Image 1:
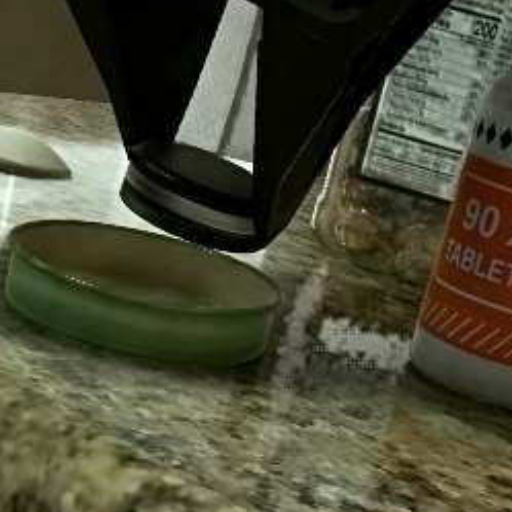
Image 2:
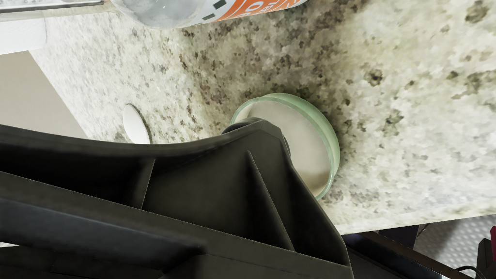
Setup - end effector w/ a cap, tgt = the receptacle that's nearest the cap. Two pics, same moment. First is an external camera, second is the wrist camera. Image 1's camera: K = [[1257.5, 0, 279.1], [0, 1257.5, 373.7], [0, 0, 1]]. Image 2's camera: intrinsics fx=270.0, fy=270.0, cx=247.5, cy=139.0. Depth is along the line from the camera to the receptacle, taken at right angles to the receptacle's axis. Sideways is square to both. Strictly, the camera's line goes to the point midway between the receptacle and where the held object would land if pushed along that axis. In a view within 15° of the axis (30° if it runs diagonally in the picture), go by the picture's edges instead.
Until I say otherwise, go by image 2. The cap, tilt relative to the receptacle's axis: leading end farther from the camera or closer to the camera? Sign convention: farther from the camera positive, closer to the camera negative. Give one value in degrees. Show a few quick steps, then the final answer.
If it were straight, the cap would be seen about 47° from end-on
It's seen about 38° from end-on
Its rear end leans 47 - 38 = 9° closer to the camera, so its leading end points farther from the camera
=> 9

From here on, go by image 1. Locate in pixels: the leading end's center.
(191, 219)

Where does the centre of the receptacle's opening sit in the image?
(149, 261)

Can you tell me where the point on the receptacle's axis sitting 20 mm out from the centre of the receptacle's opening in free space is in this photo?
(166, 187)

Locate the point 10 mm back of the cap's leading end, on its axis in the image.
(204, 185)

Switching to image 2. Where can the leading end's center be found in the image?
(258, 150)

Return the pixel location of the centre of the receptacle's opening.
(274, 155)

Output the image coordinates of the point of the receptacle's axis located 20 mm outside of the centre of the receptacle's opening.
(255, 171)

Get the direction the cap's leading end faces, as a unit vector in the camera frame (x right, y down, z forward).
[0.51, -0.34, 0.79]

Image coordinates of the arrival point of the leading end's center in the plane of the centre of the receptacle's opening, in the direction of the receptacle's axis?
(270, 141)

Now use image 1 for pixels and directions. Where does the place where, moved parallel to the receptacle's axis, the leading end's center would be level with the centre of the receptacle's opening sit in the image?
(180, 264)
